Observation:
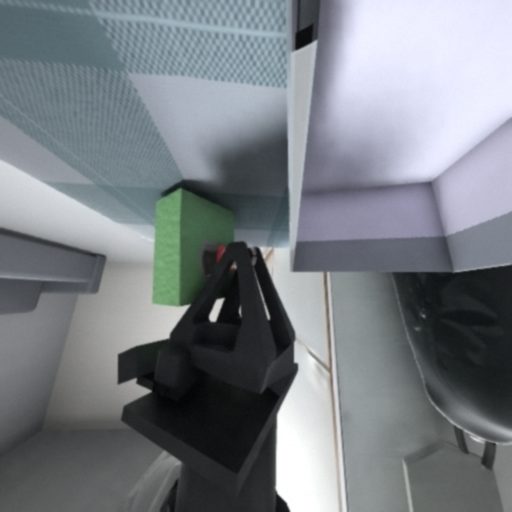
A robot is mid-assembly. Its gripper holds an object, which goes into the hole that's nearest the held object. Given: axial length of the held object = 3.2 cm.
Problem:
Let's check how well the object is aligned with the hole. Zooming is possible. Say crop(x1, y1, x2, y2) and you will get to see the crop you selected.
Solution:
crop(170, 200, 270, 300)
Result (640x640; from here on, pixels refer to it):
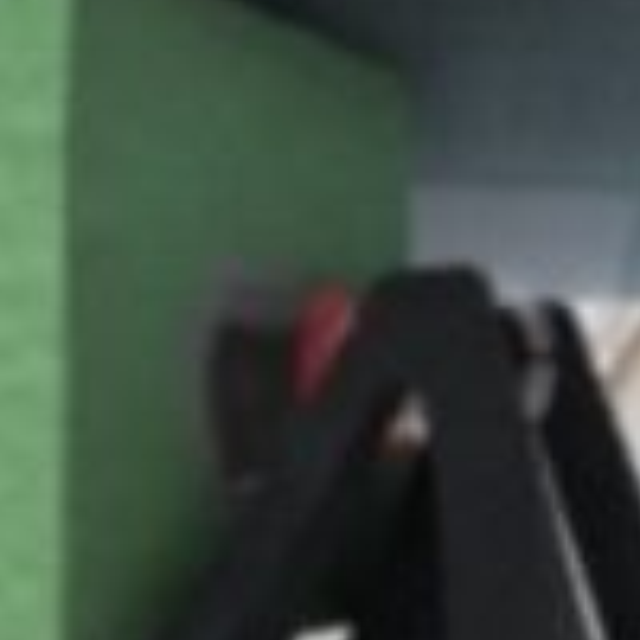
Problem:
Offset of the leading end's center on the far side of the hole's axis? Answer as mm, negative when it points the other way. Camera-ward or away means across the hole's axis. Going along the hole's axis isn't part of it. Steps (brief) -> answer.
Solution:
Leading end at [350, 379], hole at [284, 386]
Gap along the axis ≈ 6.2 mm
Pushed straight in, it lands at [317, 383]
Its miss has a component of 33.7 px farther from the camera
Scale that way ≈ 5.47 px/mm
Offset = 33.7 / 5.47 = 6.2 mm
=> +6.2
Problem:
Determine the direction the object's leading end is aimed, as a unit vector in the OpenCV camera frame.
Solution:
[-0.83, 0.10, 0.54]
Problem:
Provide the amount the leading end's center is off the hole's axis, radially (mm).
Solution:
6.2 mm
